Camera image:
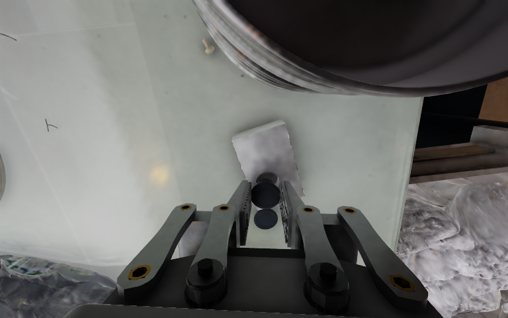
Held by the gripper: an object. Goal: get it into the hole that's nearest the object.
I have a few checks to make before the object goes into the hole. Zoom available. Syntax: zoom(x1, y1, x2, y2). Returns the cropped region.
zoom(220, 130, 320, 230)
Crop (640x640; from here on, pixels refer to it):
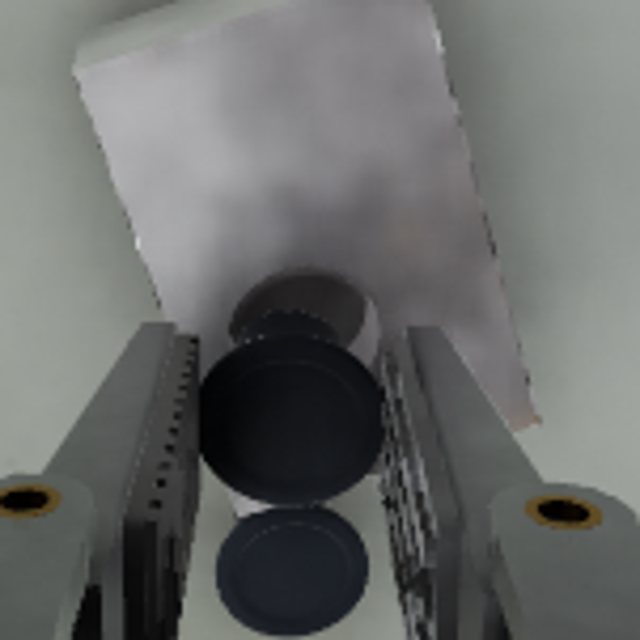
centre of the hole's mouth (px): (304, 336)
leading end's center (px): (289, 361)
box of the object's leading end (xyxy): [230, 308, 348, 411]
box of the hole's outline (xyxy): [228, 267, 379, 403]
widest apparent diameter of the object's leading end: 117 px
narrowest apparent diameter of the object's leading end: 103 px
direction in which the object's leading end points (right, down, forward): [0.05, -0.36, 0.93]
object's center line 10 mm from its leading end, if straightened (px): (297, 396)
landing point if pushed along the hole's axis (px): (286, 350)
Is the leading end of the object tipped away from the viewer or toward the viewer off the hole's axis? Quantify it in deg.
0°
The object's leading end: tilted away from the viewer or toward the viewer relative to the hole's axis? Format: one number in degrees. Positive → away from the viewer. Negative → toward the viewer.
0
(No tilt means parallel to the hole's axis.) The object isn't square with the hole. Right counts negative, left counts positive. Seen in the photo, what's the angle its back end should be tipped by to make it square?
-7°
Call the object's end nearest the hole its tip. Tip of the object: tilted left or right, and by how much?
Right by 7°
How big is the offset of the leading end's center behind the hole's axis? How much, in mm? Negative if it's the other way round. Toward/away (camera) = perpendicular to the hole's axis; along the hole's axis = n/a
1
